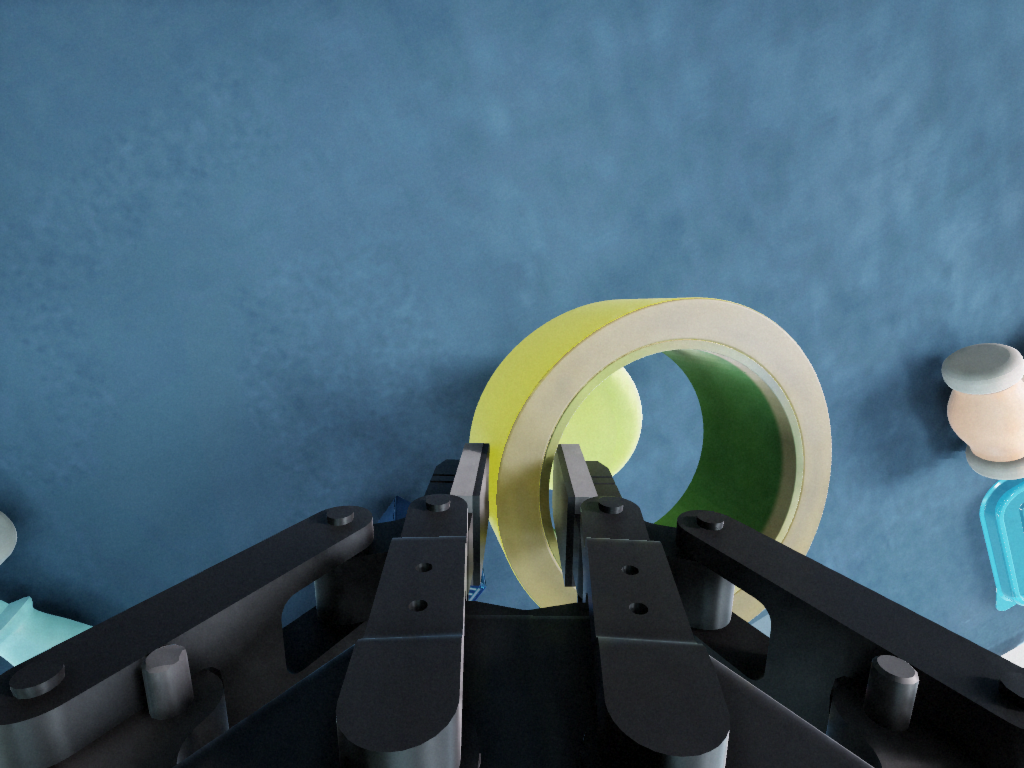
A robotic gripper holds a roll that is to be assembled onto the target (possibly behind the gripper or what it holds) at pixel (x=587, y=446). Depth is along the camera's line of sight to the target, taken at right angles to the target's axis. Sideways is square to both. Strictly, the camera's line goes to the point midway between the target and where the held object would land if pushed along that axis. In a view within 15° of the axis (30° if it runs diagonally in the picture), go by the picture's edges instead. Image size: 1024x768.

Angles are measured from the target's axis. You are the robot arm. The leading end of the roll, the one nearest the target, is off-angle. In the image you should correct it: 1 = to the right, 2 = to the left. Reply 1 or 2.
1

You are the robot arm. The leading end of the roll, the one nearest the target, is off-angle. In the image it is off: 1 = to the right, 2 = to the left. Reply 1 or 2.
2

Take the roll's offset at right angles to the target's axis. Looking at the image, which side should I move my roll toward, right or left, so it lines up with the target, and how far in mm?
Left, 8 mm

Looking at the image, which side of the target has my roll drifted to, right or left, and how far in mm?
Right, 8 mm

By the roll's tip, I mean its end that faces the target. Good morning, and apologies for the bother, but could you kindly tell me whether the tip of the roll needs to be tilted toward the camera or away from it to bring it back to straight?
Toward

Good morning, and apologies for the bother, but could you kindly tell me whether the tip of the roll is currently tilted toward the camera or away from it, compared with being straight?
Away

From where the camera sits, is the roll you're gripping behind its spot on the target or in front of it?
In front

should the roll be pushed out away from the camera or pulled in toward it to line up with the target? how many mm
pushed out away from the camera, 2 mm

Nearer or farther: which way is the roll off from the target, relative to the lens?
Nearer
